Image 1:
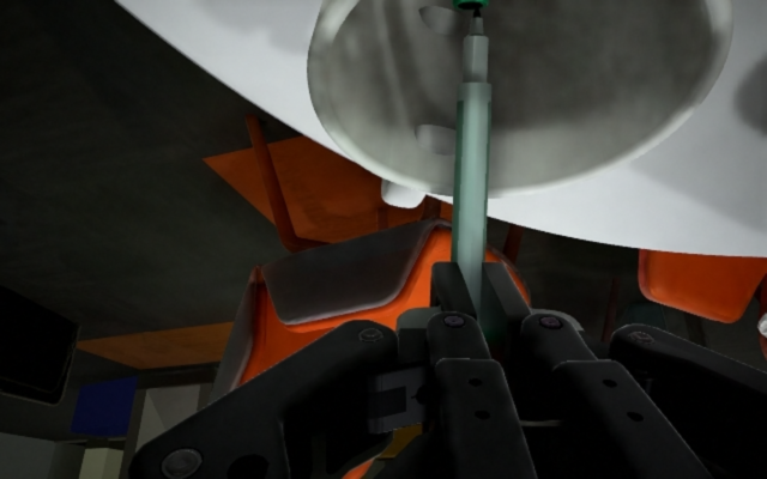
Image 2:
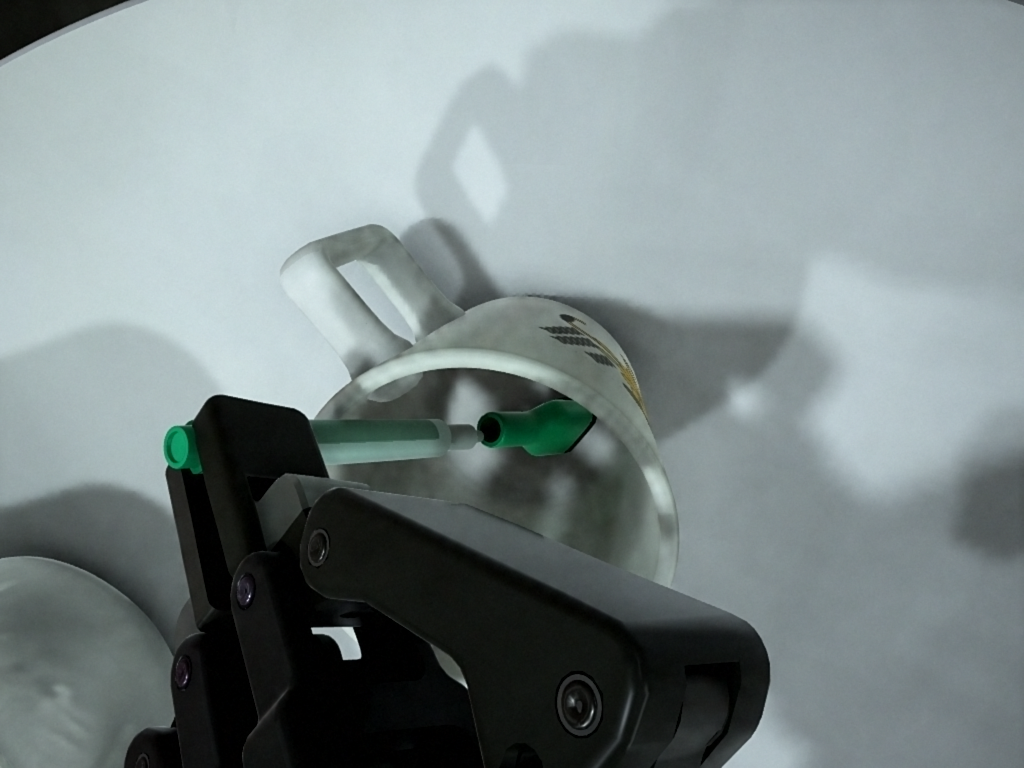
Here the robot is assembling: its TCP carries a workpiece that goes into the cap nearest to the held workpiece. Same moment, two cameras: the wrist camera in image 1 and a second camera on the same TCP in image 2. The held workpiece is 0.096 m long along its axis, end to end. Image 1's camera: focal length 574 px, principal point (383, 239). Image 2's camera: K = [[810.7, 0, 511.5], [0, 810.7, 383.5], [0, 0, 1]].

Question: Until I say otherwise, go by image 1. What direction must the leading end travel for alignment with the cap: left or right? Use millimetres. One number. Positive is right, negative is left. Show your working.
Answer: Leading end at (477, 8), cap at (470, 5)
Gap along the axis ≈ 0.8 mm
Pushed straight in, it lands at (477, 5)
Its miss has a component of 7.1 px right
Scale that way ≈ 3.56 px/mm
Offset = 7.1 / 3.56 = 2.0 mm
Answer: -2.0
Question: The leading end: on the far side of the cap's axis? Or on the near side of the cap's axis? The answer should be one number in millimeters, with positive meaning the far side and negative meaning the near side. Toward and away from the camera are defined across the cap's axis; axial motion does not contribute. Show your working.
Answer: Image 1: leading end at (477, 8), cap at (470, 5)
Image 2: leading end at (485, 436), cap at (490, 429)
Let g be the gap along the axis, d the offset away from image 1's camera, and s the offset to the right in image 1
s ≈ 2.0 mm
In image 1 it looks 0.7 mm out along the axis: 0.96 g + 0.29 d = 0.7
In image 2 it looks 1.7 mm across the axis (down is positive): -0.64 d + 0.77 s = 1.7
Solving: g = 0.8 mm, d = -0.2 mm
Answer: -0.2
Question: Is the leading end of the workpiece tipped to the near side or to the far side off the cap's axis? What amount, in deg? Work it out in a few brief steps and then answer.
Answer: If it were straight, the workpiece would be seen about 74° from end-on
It's seen about 74° from end-on
Its back end leans 74 - 74 = 0°
Answer: 0°
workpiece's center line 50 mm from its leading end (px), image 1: (470, 184)
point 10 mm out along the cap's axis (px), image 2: (468, 430)
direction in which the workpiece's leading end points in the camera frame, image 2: [0.57, 0.03, 0.82]
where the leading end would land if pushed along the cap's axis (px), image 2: (487, 436)
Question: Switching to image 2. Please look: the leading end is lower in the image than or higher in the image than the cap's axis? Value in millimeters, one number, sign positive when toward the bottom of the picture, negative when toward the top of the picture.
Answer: 1.7
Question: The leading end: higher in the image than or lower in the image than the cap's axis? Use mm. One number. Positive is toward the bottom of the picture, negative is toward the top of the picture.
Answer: 1.7
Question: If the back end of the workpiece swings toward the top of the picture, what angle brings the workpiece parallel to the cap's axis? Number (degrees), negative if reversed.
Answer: -1
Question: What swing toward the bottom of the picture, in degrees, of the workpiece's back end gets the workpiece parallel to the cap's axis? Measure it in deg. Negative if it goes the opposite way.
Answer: 1
